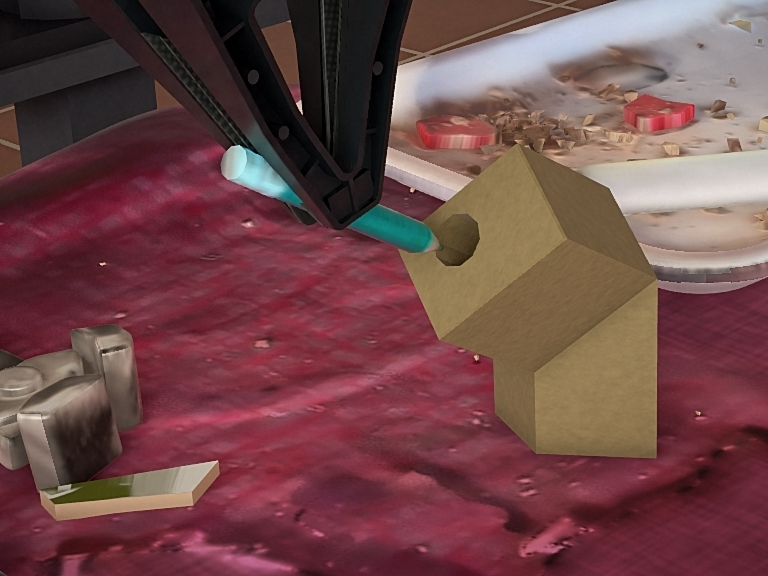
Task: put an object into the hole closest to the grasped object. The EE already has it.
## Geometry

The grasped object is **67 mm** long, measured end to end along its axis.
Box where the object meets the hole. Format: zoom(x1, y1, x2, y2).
zoom(320, 160, 510, 350)
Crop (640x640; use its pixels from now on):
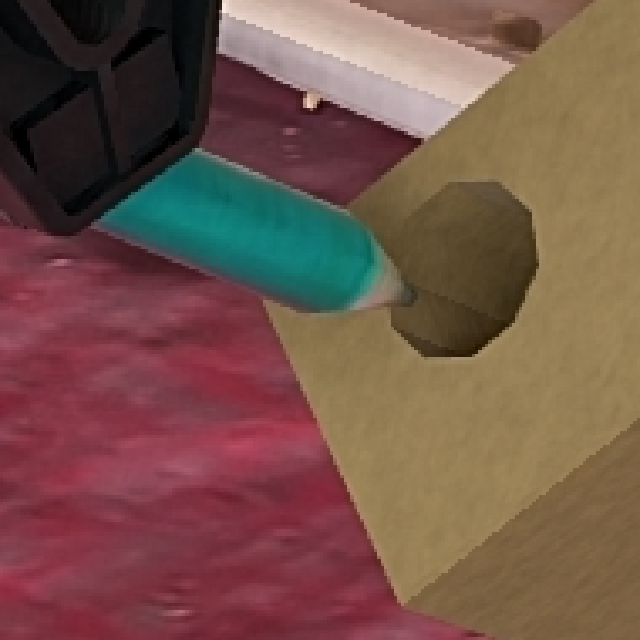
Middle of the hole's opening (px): (460, 269)
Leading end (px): (411, 298)
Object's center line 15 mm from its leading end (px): (268, 239)
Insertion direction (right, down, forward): [0.61, 0.22, 0.76]
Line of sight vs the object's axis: 41 degrees
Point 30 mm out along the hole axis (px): (175, 151)
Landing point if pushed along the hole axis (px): (418, 301)
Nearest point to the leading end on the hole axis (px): (454, 266)

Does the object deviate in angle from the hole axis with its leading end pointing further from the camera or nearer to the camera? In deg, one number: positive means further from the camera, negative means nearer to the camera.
-1

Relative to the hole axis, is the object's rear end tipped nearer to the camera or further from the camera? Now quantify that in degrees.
1 degree further

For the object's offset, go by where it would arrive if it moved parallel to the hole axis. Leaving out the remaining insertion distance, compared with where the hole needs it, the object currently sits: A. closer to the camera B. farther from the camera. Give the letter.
B

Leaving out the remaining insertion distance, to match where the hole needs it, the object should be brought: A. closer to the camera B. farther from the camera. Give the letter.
A
